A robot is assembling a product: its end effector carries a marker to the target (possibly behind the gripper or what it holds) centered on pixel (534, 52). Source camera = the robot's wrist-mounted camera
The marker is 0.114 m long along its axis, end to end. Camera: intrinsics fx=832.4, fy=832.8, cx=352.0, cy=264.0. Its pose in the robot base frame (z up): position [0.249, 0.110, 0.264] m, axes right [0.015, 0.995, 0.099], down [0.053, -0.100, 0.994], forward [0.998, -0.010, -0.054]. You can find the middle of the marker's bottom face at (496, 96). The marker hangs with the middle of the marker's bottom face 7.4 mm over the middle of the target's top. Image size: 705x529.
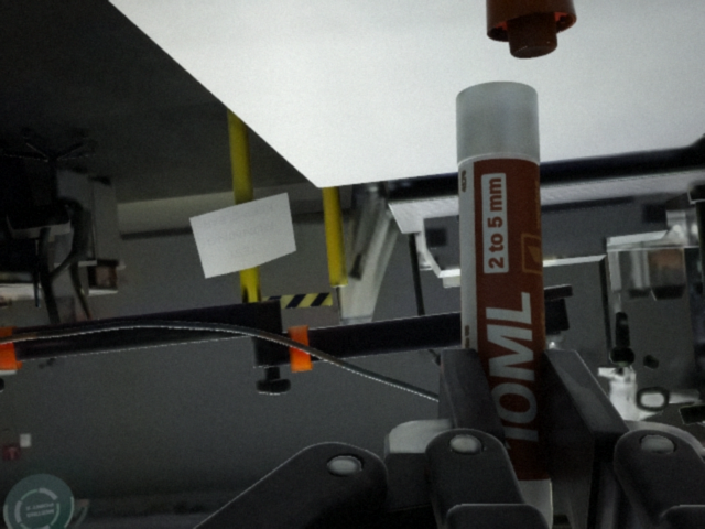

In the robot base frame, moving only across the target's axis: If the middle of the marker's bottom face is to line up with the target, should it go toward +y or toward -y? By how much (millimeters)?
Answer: +y, 8 mm
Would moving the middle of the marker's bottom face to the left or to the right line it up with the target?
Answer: Right
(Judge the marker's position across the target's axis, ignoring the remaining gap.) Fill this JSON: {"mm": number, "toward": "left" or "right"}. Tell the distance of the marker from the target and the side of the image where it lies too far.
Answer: {"mm": 9, "toward": "left"}
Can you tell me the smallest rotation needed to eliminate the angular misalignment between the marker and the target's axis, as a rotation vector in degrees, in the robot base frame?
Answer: [-6, 8, 0]
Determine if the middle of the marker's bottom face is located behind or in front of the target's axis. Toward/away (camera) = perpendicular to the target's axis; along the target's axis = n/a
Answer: Behind
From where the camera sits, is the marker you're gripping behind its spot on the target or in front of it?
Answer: Behind
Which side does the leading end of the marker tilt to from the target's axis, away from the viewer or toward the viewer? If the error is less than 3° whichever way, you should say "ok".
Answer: Away
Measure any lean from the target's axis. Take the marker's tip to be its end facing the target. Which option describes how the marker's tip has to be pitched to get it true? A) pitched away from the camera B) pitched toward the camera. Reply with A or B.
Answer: B
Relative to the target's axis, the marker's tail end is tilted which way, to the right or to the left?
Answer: Left
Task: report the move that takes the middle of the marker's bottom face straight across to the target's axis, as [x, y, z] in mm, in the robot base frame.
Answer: [-5.4, 8.1, 0.0]
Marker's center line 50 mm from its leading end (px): (502, 322)
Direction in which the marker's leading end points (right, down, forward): [0.01, -0.98, 0.18]
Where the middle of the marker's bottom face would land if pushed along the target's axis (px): (492, 63)
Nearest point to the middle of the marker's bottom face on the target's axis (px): (537, 86)
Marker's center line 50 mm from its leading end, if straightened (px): (521, 323)
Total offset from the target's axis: 10 mm
